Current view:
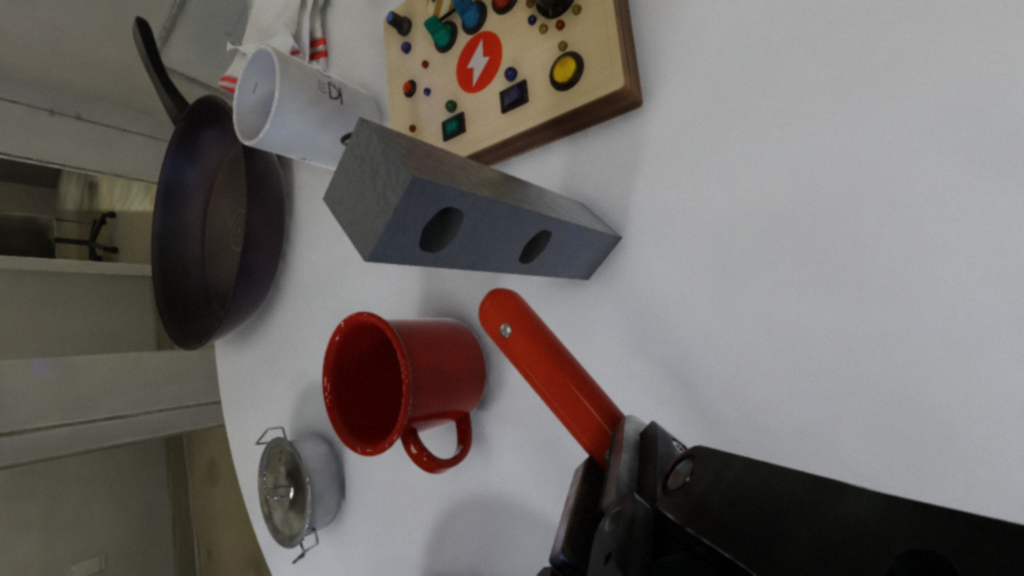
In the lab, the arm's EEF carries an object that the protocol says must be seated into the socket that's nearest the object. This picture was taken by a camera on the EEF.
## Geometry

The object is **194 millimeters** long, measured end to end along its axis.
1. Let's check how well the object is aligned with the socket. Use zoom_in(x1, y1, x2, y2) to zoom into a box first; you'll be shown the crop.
zoom_in(380, 200, 680, 500)
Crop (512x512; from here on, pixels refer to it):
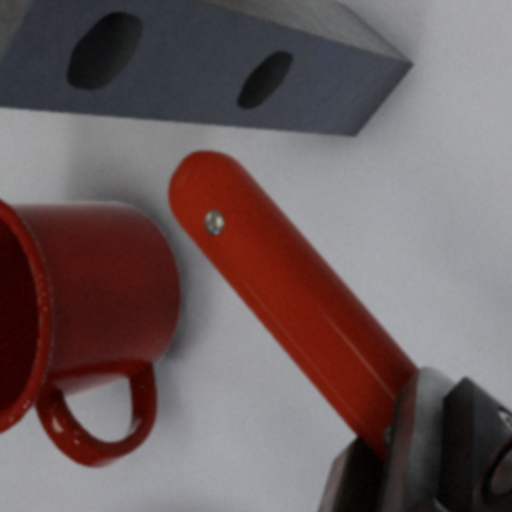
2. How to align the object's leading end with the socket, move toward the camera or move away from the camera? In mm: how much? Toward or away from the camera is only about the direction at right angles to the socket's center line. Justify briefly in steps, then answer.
Leading end at (183, 163), socket at (104, 52)
Gap along the axis ≈ 26.2 mm
Pushed straight in, it lands at (119, 86)
Its miss has a component of 35.4 px away from the camera
Scale that way ≈ 2.83 px/mm
Offset = 35.4 / 2.83 = 12.5 mm
=> 12.5 mm toward
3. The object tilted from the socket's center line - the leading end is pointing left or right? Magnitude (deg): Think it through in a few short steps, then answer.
Leading end at (183, 163)
50 mm back along its center line: (342, 347)
If it were straight, that would be at (339, 350)
The difference has a component of 4.6 px right
At about 5.58 px/mm, that's 4.6 / 5.58 = 0.8 mm
Its rear end leans asin(0.8 / 50) = 1° that way, so its leading end points left
=> 1° left
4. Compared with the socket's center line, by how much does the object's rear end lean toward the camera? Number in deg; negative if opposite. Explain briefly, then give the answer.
If it were straight, the object would be seen about 61° from end-on
It's seen about 61° from end-on
Its rear end leans 61 - 61 = 0°
=> 0
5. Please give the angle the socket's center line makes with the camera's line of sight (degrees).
51
